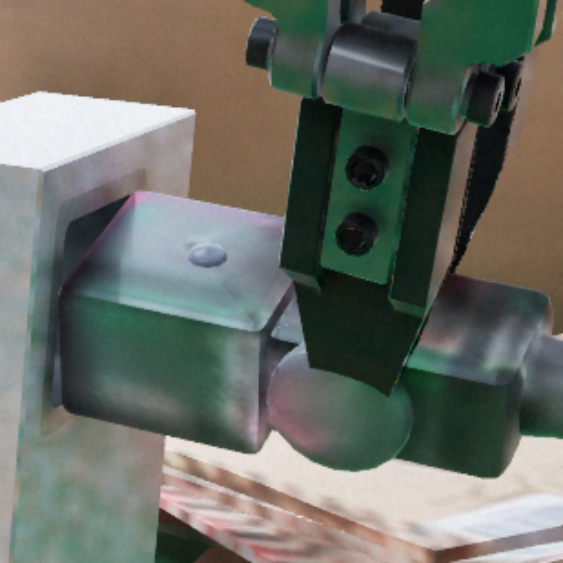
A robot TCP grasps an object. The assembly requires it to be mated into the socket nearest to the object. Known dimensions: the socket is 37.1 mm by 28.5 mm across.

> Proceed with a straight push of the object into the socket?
Not yet. Swing the object's tail end 4° up in the image and 3° away from the camera, pivoting on its leading end. Twist it 22° clockwise, as seen from its tail end. Shift the object 4.6 mm away from the camera. Then slide it straight in.
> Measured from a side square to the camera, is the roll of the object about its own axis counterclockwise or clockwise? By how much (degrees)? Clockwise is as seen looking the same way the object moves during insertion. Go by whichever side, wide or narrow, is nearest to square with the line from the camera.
counterclockwise, 36°
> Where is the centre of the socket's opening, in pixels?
(96, 297)
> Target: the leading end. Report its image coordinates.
(95, 297)
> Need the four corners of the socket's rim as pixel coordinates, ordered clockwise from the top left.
(65, 223), (138, 190), (123, 362), (50, 412)
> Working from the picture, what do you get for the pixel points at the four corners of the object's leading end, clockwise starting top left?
(133, 185), (134, 306), (57, 414), (53, 288)
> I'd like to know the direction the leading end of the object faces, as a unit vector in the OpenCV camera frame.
[-0.91, -0.20, 0.37]
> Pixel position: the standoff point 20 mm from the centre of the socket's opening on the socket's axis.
(221, 315)
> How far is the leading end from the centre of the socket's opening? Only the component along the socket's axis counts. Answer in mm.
1.3 mm
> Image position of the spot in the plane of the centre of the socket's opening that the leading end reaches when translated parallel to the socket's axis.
(87, 296)
